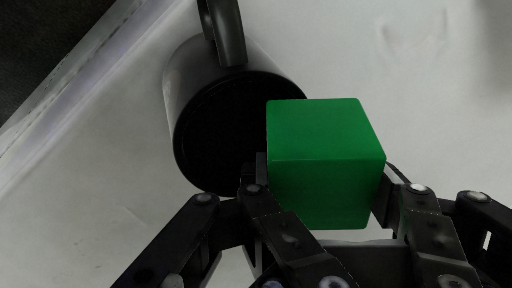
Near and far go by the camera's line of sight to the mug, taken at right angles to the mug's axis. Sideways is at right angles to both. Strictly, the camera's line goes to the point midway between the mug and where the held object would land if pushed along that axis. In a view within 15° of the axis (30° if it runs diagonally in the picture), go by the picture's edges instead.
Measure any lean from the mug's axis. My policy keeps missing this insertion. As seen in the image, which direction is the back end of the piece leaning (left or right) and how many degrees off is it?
Left, 17 degrees
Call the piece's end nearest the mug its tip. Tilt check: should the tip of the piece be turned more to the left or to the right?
left
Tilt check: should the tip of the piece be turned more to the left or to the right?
left
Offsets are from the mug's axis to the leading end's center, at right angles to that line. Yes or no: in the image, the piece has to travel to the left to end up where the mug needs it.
Yes
